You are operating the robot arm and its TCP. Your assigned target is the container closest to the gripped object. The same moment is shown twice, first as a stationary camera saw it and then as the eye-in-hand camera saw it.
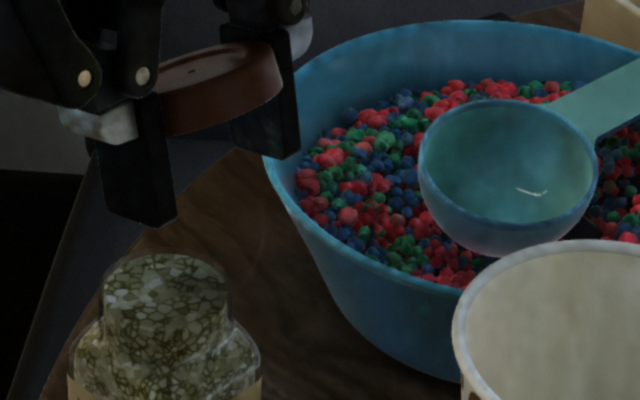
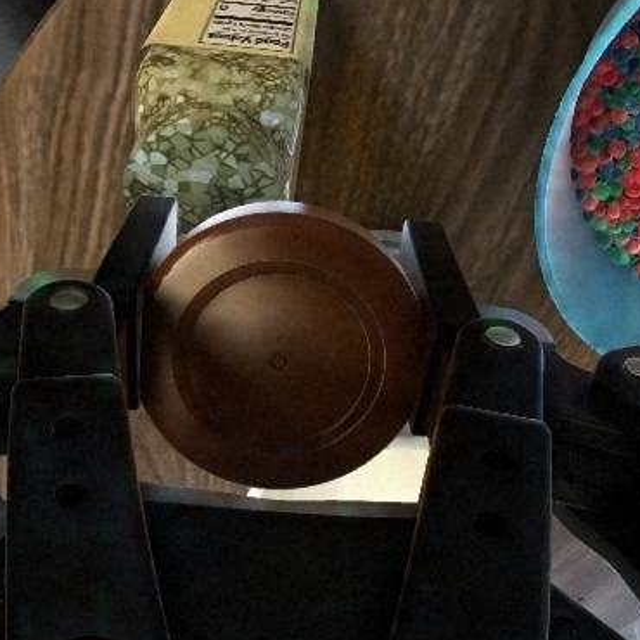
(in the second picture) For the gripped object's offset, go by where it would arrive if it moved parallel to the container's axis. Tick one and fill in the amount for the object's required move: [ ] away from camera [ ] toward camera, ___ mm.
Away from camera, 9 mm
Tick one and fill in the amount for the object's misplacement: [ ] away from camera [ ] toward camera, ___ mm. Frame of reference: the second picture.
Toward camera, 9 mm
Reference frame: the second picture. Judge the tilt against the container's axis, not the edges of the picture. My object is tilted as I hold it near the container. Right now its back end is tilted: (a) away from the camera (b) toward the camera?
b
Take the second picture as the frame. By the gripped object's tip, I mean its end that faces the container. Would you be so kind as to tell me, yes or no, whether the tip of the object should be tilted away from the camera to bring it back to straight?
No
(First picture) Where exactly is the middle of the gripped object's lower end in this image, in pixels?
[204, 109]
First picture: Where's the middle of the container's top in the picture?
[165, 287]
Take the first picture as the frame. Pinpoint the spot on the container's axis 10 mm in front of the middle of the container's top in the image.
[165, 258]
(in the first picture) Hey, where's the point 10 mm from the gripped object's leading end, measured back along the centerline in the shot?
[192, 74]
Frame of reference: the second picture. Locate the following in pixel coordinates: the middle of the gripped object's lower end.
[280, 337]
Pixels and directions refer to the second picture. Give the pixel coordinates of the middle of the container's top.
[197, 198]
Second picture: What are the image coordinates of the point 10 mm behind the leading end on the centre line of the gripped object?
[278, 359]
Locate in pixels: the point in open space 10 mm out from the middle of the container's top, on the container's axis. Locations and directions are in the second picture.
[188, 226]
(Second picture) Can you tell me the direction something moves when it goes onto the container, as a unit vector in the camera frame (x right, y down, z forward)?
[0.02, -0.58, 0.81]
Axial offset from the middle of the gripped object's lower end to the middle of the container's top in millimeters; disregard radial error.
45 mm
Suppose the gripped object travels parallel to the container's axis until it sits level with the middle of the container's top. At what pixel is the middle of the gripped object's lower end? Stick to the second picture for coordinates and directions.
[297, 182]
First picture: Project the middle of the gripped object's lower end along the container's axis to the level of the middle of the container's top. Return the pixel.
[202, 244]
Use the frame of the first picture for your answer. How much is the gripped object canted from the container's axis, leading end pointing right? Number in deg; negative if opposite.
18.3
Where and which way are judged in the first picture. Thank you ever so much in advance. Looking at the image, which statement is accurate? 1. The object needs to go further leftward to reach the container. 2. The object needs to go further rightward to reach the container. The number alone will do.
1
